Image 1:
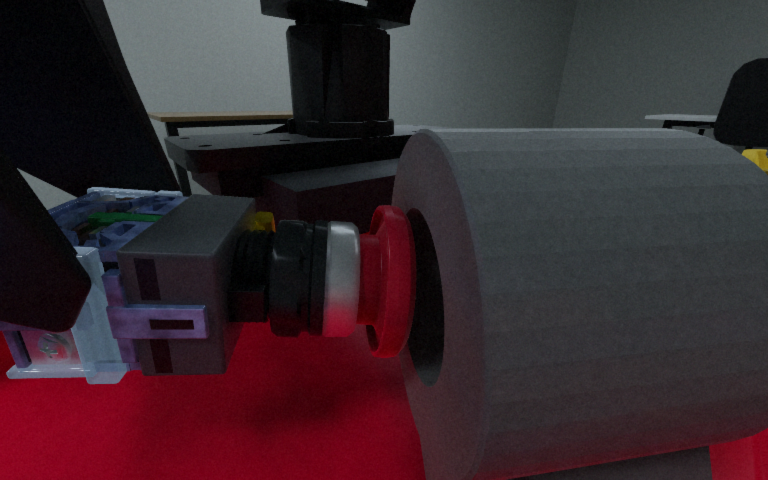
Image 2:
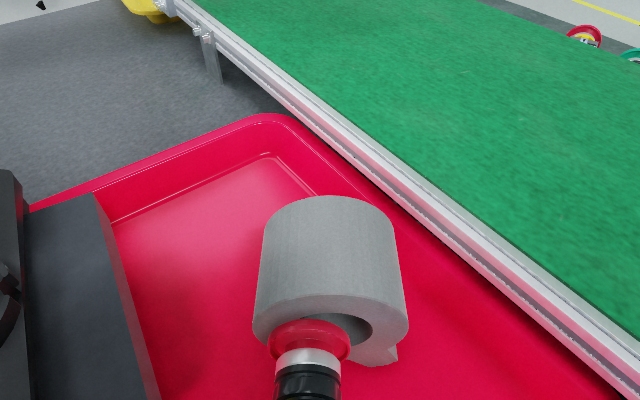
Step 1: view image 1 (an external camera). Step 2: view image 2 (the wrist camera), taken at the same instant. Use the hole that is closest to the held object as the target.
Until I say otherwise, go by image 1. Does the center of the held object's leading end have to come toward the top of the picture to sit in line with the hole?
no
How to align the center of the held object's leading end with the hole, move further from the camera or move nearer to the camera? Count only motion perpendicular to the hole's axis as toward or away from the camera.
nearer
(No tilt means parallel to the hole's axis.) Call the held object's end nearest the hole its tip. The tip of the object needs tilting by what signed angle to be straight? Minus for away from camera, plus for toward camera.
+2.7°
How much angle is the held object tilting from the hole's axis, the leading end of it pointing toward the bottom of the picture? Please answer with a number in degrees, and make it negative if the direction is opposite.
5.5
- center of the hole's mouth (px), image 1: (416, 293)
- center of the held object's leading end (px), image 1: (403, 280)
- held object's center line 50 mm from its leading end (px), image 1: (201, 273)
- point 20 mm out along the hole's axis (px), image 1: (331, 300)
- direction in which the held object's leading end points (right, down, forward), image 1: [0.98, 0.05, 0.18]
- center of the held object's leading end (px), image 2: (309, 335)
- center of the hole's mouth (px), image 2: (330, 332)
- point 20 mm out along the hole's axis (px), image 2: (330, 375)
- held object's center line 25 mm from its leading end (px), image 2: (307, 388)
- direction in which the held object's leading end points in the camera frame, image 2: [0.01, -0.66, 0.75]
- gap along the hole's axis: 0.9 mm
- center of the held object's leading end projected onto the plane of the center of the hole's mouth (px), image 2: (309, 333)
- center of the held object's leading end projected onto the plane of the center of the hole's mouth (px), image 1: (406, 279)
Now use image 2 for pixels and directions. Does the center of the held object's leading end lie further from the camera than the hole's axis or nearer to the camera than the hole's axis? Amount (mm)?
further, 1.8 mm
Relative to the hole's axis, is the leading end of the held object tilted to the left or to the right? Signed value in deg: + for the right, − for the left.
0.6
